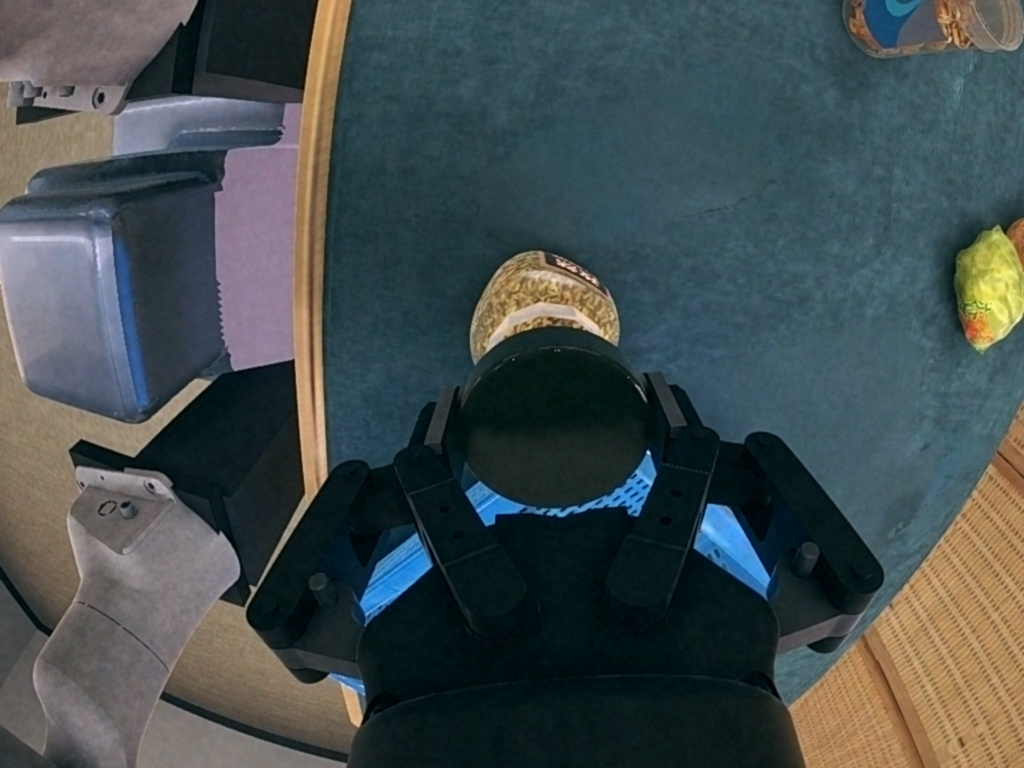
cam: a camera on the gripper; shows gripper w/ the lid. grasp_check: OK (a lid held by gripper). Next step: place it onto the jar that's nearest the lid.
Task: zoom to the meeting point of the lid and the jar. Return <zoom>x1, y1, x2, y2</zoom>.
<zoom>360, 200, 680, 520</zoom>
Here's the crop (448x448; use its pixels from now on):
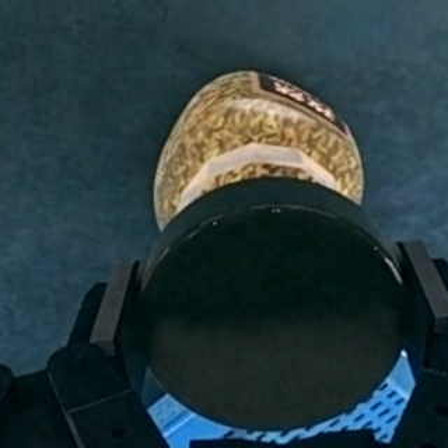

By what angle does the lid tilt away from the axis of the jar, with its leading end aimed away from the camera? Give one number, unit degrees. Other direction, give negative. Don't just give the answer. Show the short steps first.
If it were straight, the lid would be seen about 31° from end-on
It's seen about 31° from end-on
Its tail end leans 31 - 31 = 0°
=> 0

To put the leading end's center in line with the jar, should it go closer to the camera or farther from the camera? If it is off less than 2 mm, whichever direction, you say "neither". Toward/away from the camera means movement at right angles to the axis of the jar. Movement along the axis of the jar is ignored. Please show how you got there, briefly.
Leading end at (271, 293), jar at (263, 243)
Gap along the axis ≈ 43.9 mm
Pushed straight on, it lands at (263, 221)
Its miss has a component of 21.6 px closer to the camera
Scale that way ≈ 2.88 px/mm
Offset = 21.6 / 2.88 = 7.5 mm
=> Farther
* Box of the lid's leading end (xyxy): [144, 174, 395, 391]
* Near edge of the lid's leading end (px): (258, 175)
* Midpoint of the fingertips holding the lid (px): (270, 284)
